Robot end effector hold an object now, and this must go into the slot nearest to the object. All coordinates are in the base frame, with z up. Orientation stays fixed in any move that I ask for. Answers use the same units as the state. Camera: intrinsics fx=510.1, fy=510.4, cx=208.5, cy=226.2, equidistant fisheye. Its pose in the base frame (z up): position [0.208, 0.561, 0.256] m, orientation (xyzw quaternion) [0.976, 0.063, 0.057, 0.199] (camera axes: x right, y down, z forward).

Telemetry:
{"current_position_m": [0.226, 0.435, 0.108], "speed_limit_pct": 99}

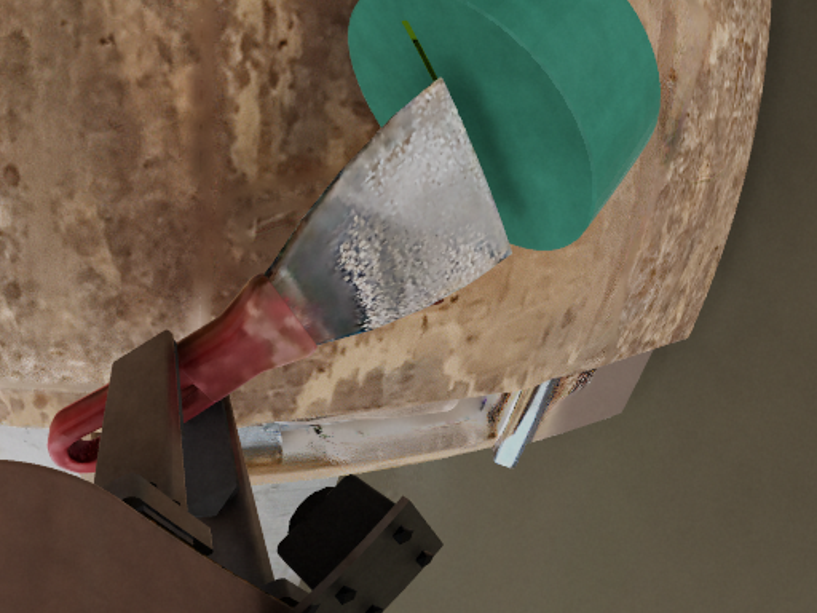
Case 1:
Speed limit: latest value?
99%
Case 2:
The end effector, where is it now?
[0.226, 0.435, 0.108]
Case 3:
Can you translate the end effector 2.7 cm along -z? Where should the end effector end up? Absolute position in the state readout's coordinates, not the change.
[0.226, 0.435, 0.081]
